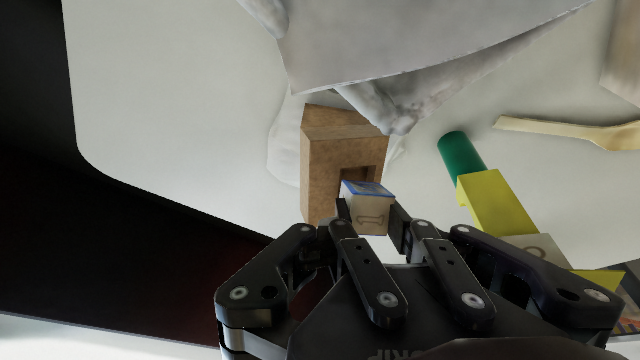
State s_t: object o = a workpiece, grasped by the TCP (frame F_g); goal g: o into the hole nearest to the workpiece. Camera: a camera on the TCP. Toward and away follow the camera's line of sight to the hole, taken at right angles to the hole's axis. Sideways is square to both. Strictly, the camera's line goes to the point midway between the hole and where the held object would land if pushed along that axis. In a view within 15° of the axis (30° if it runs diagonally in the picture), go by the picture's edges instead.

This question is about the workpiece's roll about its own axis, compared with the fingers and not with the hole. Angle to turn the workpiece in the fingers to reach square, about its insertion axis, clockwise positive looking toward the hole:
-7°

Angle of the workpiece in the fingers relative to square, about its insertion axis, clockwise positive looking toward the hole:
+7°

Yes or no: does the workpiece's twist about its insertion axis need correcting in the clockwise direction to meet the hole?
No

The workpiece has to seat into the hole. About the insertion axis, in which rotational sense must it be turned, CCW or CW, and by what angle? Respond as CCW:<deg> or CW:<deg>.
CCW:8

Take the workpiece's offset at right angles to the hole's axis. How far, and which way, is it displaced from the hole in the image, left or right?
7 mm left

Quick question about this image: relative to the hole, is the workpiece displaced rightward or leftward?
It's displaced leftward.

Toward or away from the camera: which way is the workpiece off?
Away from the camera

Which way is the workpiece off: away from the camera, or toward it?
away

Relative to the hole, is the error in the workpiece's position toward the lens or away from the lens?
Away from the lens

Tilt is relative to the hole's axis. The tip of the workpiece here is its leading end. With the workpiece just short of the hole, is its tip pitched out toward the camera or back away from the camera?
Back away from the camera

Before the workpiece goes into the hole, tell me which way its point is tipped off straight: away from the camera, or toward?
Away

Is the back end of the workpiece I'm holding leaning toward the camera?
Yes.
